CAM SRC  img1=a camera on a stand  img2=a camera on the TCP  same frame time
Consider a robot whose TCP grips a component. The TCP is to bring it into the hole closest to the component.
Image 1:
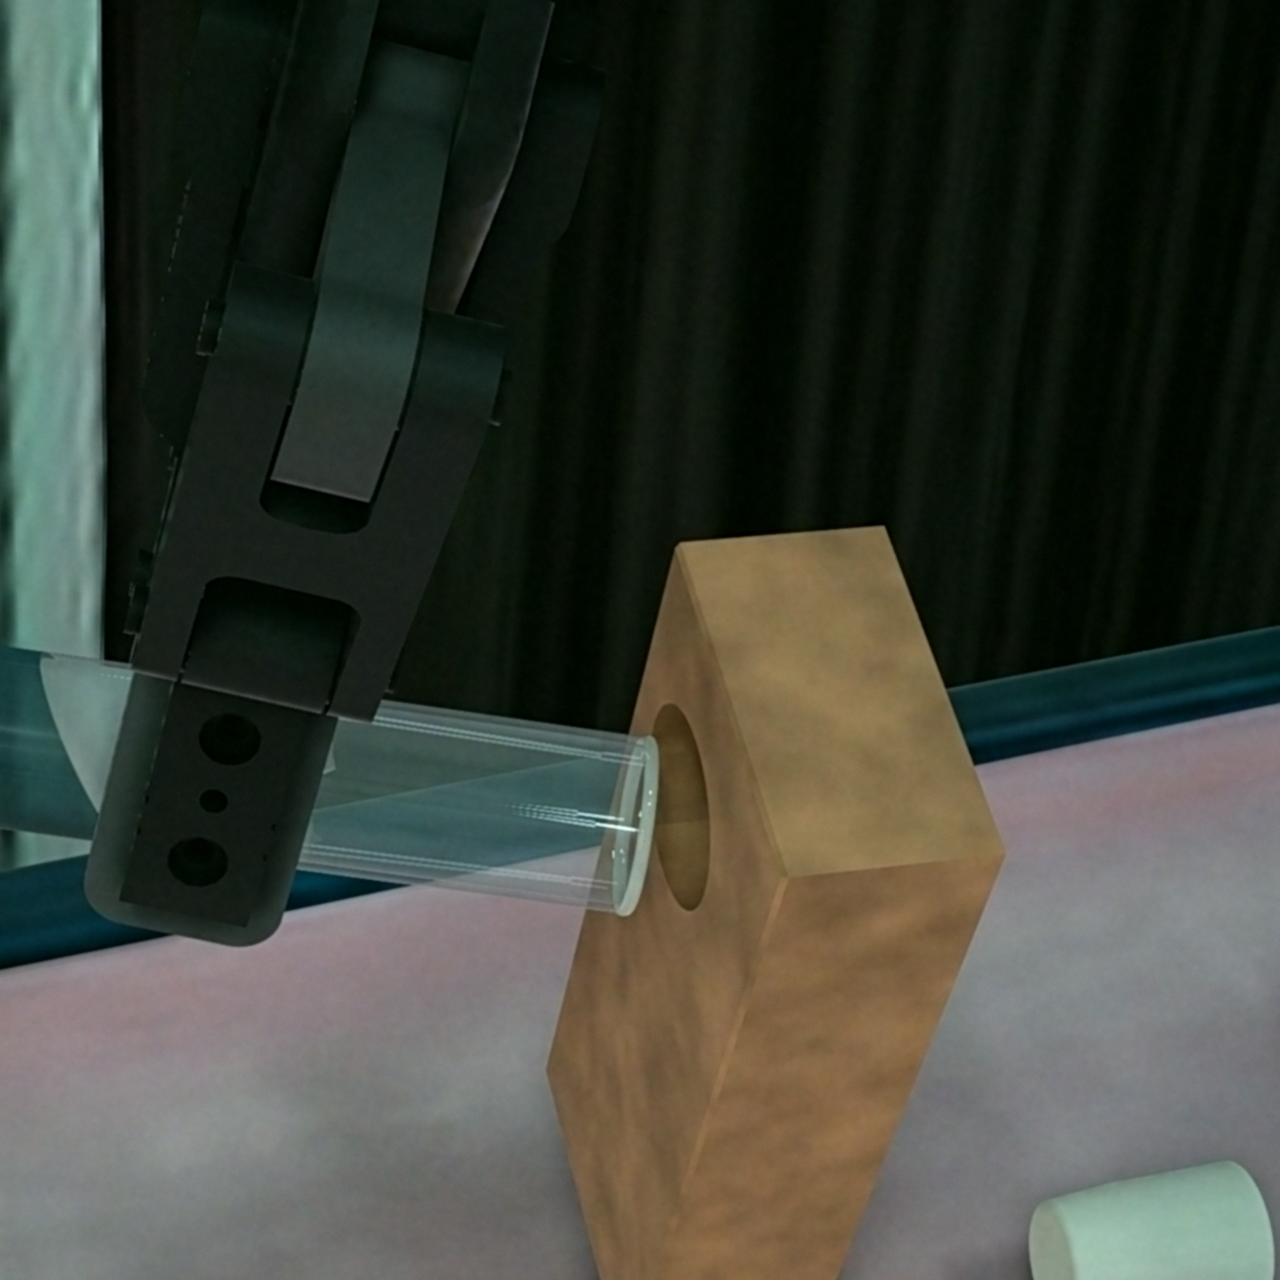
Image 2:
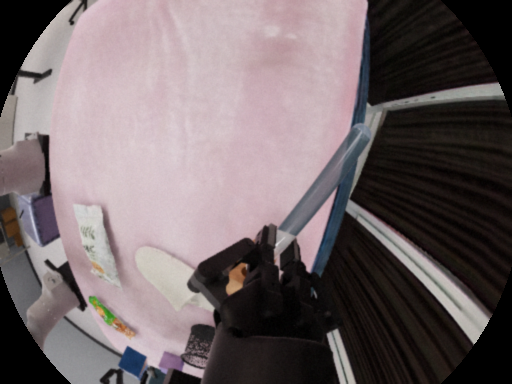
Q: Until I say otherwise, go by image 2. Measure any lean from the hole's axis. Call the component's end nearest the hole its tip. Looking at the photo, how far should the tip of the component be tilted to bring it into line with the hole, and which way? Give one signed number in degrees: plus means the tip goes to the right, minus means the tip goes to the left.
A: 15.3°

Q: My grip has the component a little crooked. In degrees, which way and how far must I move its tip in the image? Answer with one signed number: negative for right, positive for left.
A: -15.3°

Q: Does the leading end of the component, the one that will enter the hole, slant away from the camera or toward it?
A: away

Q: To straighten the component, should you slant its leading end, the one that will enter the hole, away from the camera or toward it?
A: toward

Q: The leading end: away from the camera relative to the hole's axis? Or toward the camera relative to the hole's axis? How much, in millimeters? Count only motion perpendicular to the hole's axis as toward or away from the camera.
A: away, 3 mm

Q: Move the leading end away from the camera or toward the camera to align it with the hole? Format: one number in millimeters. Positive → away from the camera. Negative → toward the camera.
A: -3
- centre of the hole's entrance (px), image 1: [678, 806]
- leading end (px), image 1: [642, 826]
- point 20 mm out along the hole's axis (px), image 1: [508, 824]
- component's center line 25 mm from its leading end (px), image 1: [426, 796]
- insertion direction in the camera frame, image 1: [0.96, -0.09, 0.27]
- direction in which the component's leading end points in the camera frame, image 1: [0.98, 0.14, 0.12]
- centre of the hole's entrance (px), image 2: [251, 273]
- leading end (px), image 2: [253, 269]
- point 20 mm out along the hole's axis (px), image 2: [256, 260]
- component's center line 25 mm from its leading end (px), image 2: [265, 256]
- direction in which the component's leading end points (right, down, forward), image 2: [-0.53, 0.78, 0.33]
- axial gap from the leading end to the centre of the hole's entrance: 4 mm
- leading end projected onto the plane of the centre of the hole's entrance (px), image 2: [252, 271]
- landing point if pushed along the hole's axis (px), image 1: [673, 823]

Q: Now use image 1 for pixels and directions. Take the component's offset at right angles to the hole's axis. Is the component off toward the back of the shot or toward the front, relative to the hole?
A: Toward the back

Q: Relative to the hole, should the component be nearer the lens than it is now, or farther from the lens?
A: Nearer

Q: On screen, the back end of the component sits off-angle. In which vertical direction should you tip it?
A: Down
